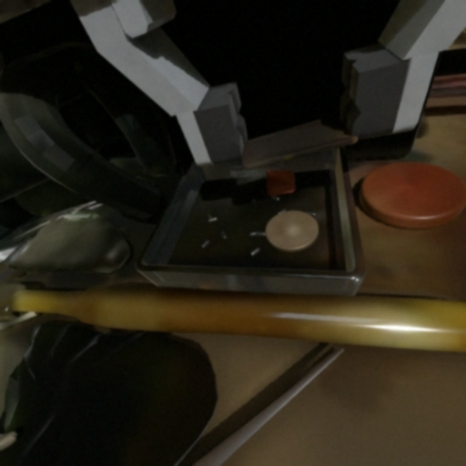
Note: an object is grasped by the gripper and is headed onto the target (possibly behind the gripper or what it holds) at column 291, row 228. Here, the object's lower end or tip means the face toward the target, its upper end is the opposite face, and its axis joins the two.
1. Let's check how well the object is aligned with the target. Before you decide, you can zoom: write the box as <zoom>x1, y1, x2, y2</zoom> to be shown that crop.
<zoom>190, 90, 420, 320</zoom>
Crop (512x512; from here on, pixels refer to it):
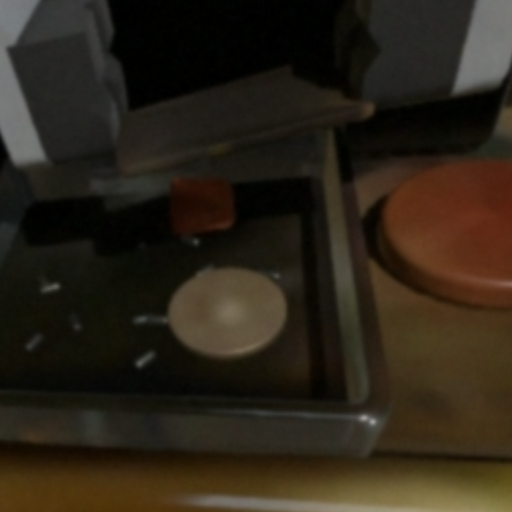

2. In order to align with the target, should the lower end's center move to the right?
no

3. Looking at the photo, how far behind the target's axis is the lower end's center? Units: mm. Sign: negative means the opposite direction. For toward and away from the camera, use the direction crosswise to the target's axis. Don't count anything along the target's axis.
3

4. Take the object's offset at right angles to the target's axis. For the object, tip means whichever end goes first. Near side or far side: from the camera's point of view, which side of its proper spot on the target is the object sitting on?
Far side

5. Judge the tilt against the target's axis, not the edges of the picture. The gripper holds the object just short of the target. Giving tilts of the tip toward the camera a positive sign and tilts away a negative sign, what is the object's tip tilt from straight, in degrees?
+2°
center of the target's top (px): (225, 307)
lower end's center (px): (227, 125)
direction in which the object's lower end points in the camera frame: [0.25, 0.67, 0.69]
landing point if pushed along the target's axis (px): (241, 291)
